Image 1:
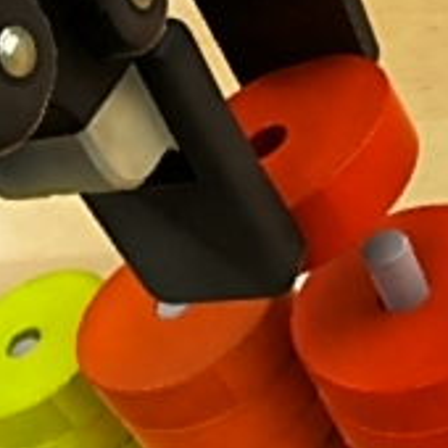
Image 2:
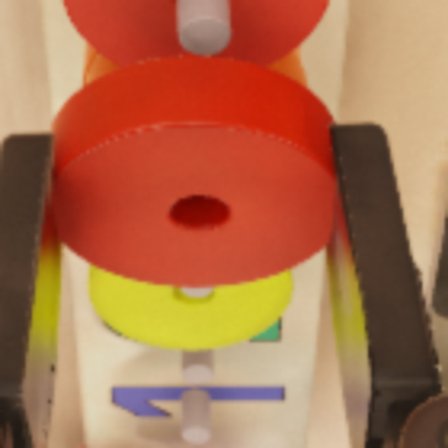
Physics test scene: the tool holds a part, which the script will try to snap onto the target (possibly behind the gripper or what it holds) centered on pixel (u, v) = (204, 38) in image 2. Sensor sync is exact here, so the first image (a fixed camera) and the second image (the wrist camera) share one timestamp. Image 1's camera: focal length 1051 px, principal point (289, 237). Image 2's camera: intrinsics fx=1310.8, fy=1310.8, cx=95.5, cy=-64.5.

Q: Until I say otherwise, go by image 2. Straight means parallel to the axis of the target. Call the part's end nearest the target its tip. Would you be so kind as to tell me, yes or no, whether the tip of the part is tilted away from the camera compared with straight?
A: No

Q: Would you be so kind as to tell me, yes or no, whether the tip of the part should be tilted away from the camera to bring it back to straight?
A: Yes

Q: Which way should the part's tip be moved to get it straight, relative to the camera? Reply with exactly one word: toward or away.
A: away

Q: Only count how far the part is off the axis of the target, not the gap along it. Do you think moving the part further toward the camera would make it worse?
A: No

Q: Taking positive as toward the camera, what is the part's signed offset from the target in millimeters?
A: -10 mm

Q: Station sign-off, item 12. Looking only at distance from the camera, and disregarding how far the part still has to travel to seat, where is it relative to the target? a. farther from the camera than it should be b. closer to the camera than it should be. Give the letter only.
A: a

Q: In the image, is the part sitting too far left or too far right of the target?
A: Left

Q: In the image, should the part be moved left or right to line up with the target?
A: Right
